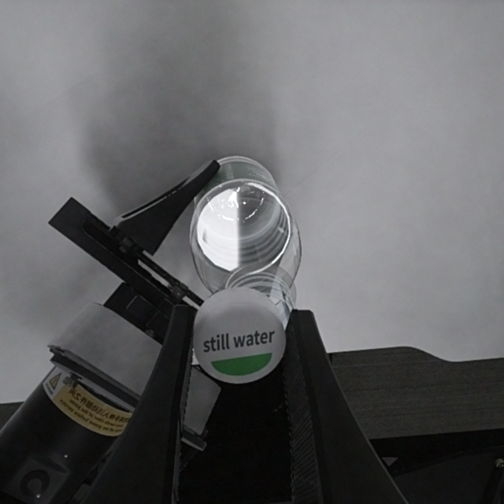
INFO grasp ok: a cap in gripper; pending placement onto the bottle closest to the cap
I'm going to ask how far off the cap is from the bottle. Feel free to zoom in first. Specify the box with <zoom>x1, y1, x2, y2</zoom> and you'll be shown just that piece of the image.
<zoom>130, 200, 340, 410</zoom>
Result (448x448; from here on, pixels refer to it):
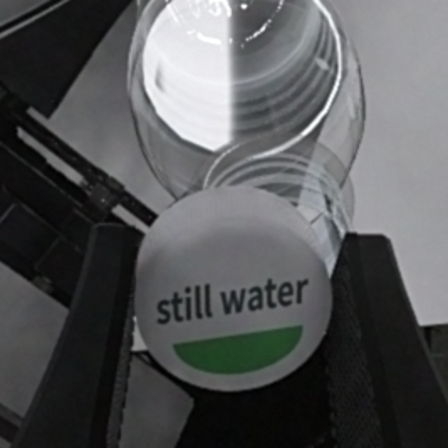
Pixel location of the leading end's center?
(231, 270)
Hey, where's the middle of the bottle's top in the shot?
(280, 260)
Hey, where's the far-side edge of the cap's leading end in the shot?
(243, 349)
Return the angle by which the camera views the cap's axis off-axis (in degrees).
30°
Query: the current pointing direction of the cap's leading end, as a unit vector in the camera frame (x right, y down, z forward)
[-0.08, -0.32, 0.94]
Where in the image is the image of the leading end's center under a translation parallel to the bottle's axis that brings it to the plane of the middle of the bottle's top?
(230, 264)
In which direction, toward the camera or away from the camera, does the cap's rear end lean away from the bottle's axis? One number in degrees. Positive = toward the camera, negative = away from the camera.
+5
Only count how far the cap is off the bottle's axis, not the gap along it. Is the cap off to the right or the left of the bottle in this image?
The left
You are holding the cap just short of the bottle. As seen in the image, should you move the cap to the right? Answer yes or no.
Yes
